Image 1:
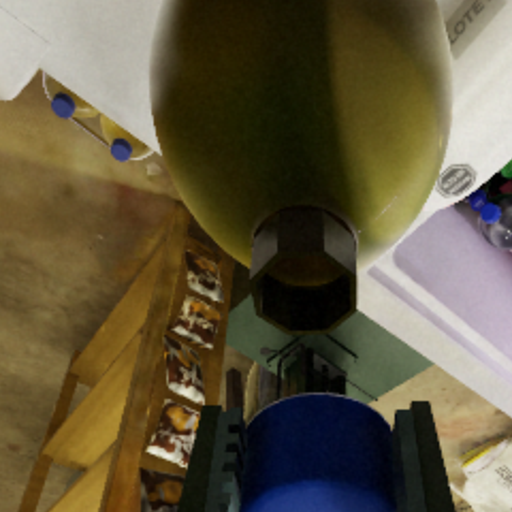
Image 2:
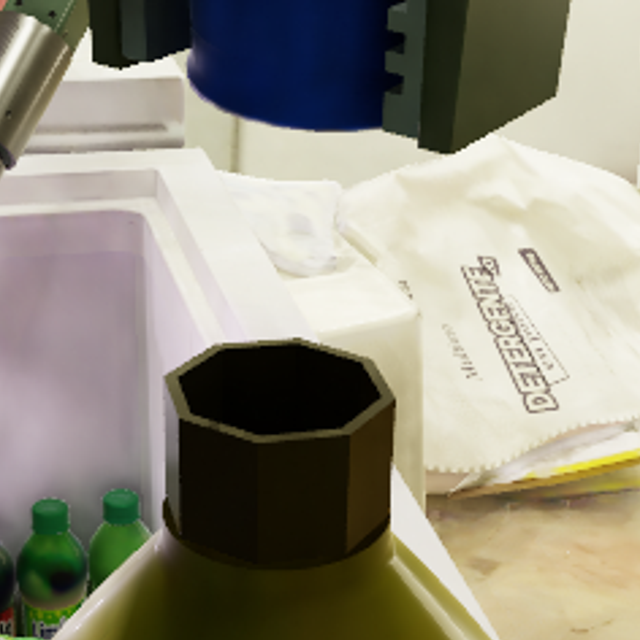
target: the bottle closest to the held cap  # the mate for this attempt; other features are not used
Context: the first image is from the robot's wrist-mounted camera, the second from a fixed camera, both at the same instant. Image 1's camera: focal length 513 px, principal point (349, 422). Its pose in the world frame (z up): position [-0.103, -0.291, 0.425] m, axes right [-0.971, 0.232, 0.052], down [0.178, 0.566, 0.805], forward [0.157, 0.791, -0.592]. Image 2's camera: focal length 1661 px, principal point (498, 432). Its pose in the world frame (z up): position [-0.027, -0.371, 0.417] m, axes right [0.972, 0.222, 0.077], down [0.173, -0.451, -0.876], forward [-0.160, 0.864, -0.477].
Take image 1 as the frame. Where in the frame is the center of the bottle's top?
(304, 296)
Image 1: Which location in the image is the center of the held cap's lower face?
(318, 447)
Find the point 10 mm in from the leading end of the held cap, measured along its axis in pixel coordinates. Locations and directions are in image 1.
(318, 486)
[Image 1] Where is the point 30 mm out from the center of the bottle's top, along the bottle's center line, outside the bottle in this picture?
(304, 400)
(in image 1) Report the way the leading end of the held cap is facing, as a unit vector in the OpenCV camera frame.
[-0.04, -0.73, 0.68]
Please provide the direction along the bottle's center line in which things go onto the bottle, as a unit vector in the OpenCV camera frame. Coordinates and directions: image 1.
[-0.05, -0.80, 0.59]
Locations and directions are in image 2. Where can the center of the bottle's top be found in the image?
(281, 387)
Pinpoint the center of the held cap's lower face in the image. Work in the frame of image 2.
(337, 70)
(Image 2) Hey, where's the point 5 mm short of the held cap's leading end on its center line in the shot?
(336, 25)
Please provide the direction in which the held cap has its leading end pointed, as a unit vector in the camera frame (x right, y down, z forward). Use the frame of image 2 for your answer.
[-0.04, 0.82, 0.57]
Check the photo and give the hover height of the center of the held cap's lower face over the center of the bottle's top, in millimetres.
31.8
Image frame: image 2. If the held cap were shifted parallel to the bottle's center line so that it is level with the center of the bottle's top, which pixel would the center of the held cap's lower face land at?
(328, 339)
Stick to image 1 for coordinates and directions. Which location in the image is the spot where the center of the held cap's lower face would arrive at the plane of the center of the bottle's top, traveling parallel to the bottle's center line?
(316, 339)
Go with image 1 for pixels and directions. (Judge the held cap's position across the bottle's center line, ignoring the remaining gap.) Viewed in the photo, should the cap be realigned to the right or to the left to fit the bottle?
Left
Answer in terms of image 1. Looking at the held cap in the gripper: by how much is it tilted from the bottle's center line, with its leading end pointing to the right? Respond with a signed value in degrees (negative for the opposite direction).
1
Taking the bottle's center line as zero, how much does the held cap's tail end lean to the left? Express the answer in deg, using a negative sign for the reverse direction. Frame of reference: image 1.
1
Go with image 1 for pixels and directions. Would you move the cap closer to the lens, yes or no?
Yes
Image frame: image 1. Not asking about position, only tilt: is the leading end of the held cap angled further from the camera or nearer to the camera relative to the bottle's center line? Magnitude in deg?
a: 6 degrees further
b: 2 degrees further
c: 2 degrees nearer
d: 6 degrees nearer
a
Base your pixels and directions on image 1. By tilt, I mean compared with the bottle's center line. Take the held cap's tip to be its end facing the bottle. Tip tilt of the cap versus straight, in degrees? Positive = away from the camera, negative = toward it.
+6°
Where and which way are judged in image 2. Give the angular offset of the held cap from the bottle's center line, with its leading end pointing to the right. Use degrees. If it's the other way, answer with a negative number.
3
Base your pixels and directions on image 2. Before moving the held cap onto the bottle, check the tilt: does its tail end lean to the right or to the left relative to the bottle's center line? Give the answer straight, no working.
left
